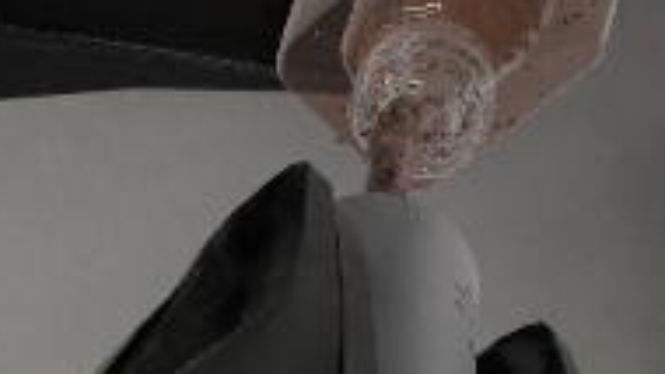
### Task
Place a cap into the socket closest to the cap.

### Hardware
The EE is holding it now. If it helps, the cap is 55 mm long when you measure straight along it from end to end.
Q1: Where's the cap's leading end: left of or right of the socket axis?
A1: left
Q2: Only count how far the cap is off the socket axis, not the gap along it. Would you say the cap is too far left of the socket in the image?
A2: Yes
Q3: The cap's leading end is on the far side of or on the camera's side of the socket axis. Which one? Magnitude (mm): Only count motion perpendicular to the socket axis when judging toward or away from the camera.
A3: camera's side, 1.7 mm
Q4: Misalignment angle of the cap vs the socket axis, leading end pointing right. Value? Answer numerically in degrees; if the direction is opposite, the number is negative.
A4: -5
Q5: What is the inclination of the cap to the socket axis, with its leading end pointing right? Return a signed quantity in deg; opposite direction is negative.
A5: -5
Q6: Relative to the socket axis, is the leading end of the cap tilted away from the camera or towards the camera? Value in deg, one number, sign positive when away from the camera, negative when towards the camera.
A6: +9
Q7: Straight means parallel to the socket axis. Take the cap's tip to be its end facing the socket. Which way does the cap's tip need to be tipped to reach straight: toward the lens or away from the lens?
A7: Toward the lens, by 9°.
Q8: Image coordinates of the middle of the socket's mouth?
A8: (415, 128)
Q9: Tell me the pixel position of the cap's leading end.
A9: (395, 124)
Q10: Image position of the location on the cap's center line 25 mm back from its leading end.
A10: (379, 279)
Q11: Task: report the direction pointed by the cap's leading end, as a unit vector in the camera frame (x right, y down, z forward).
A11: [0.10, -0.44, 0.89]
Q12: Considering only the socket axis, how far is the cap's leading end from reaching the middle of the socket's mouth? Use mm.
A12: 2.8 mm
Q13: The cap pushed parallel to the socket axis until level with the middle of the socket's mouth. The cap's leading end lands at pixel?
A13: (400, 106)
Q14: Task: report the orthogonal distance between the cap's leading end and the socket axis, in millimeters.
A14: 2.4 mm
